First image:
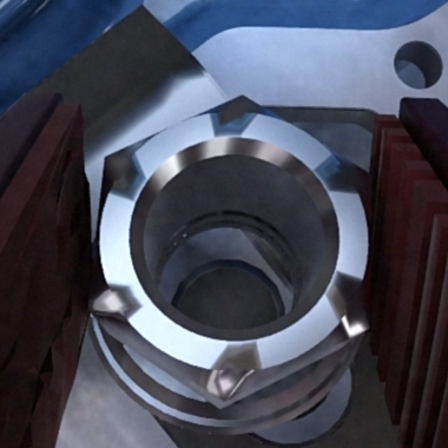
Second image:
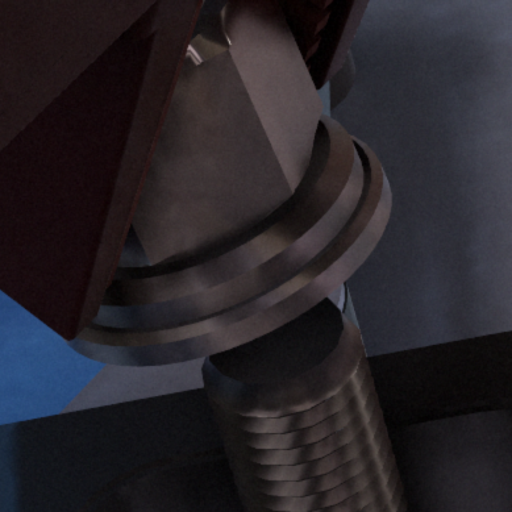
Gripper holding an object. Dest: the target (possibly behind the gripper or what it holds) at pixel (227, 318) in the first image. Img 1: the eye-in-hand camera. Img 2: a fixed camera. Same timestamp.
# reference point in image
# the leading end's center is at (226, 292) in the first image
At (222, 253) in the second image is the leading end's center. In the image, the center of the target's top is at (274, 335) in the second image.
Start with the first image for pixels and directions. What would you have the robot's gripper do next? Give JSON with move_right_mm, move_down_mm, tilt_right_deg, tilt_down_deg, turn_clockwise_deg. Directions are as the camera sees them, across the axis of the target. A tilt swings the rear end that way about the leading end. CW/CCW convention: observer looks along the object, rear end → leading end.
{"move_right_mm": 0.1, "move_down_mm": 3.4, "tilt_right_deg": -2, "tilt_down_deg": 12, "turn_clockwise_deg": 0}
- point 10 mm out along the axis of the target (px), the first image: (227, 323)
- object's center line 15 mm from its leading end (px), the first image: (230, 262)
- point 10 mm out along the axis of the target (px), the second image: (249, 252)
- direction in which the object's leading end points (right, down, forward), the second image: [0.33, 0.75, 0.58]
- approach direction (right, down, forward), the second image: [0.18, 0.68, 0.71]
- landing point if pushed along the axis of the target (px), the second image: (244, 326)
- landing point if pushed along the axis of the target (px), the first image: (226, 290)

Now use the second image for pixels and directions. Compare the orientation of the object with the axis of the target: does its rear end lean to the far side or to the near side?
far side

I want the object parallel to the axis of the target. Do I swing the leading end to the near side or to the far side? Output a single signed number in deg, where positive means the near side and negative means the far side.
-10

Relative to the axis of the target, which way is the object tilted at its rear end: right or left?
left

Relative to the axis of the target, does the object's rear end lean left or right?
left

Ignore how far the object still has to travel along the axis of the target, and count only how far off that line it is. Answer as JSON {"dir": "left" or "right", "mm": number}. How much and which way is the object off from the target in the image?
{"dir": "left", "mm": 2.4}

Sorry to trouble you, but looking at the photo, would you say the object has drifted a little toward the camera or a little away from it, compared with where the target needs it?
away

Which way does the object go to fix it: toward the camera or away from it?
Toward the camera, 2.4 mm.
